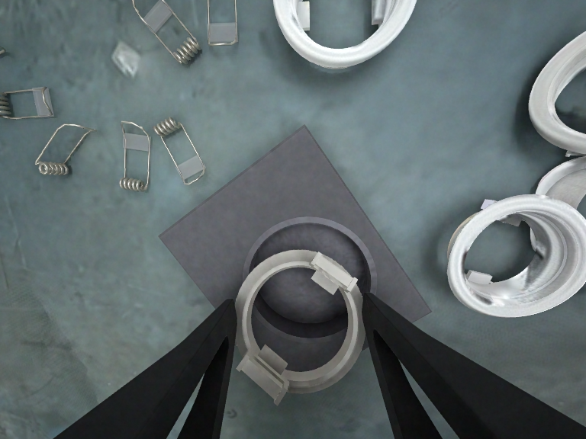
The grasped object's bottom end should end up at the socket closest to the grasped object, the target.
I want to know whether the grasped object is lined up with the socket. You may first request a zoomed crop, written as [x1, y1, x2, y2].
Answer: [110, 120, 410, 420]
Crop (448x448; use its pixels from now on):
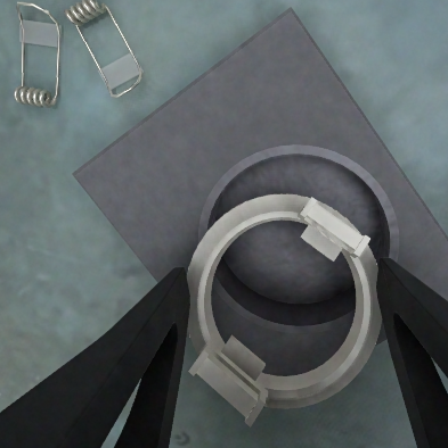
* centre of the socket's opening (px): (296, 243)
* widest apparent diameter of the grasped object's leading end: 213 px
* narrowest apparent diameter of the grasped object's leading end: 197 px
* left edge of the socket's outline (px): (206, 237)
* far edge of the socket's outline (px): (292, 325)
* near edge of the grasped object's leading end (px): (287, 194)
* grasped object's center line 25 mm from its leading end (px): (283, 300)
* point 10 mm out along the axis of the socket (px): (296, 256)
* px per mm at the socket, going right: 2.9
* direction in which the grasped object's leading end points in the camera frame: [0.02, 0.30, 0.95]
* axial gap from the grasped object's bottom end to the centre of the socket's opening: 15 mm
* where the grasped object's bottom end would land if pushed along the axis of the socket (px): (285, 268)
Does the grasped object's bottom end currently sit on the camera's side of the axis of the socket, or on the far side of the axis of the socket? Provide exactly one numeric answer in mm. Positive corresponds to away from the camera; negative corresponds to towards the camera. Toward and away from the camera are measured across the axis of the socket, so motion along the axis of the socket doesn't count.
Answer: 10
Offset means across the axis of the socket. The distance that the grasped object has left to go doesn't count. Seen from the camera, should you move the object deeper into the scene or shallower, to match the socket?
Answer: Shallower
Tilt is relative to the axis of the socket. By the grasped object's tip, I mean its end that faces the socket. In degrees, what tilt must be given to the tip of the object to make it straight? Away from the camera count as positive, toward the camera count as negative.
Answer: -26.9°
